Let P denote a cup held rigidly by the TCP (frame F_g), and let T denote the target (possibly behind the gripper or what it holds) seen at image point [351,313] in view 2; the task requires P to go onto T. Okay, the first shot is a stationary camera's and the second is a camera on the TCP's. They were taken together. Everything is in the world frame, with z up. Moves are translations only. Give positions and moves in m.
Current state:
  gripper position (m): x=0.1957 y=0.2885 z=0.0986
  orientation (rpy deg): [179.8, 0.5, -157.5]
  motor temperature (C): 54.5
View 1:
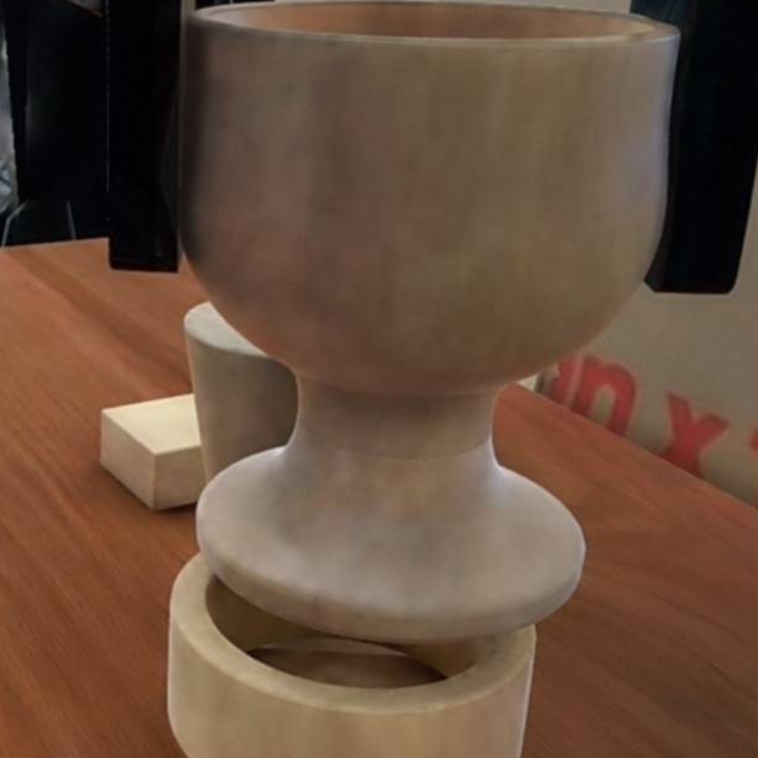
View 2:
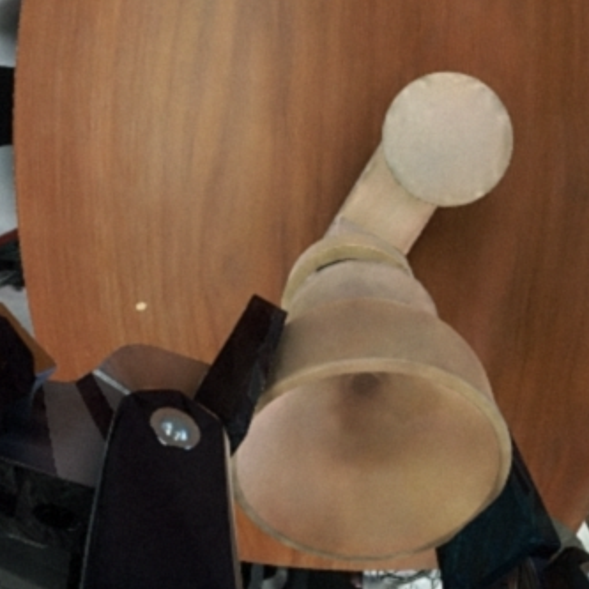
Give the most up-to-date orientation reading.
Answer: [179.8, 0.5, -157.5]
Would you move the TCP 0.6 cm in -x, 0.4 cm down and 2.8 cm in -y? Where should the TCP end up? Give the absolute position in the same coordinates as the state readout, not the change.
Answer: x=0.1897 y=0.2605 z=0.0946
